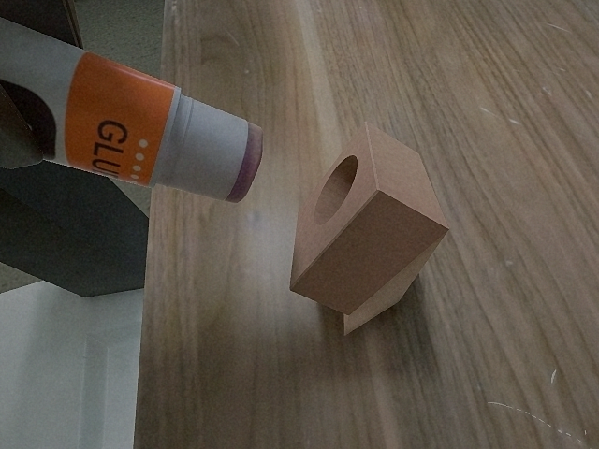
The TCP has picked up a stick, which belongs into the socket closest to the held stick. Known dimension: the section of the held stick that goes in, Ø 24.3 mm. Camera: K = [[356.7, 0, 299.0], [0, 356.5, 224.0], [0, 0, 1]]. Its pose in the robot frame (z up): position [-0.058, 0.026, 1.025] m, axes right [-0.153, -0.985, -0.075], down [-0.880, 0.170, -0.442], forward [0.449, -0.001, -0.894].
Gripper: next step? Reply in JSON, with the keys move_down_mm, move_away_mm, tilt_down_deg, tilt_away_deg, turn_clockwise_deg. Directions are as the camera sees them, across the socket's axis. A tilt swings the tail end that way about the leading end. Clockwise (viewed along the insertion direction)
{"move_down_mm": -5.7, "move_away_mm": 13.0, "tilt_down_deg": -9, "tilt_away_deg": 10, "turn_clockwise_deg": 0}

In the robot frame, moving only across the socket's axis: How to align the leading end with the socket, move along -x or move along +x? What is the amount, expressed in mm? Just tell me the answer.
+x, 12.3 mm

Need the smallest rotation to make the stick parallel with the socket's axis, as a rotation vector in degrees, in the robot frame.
[-1, 8, -11]

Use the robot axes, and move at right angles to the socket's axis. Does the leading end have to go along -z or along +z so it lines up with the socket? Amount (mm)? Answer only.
-z, 7.1 mm

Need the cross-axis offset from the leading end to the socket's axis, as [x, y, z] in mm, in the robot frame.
[12.3, -1.5, -7.1]

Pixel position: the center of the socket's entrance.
[334, 190]

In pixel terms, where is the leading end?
[251, 166]

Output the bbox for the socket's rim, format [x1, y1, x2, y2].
[314, 155, 357, 225]

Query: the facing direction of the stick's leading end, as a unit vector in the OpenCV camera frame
[0.88, 0.24, 0.42]

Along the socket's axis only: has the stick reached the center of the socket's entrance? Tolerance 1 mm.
no

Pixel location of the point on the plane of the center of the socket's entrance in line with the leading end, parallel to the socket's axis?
[337, 211]

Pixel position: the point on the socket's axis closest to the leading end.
[256, 148]
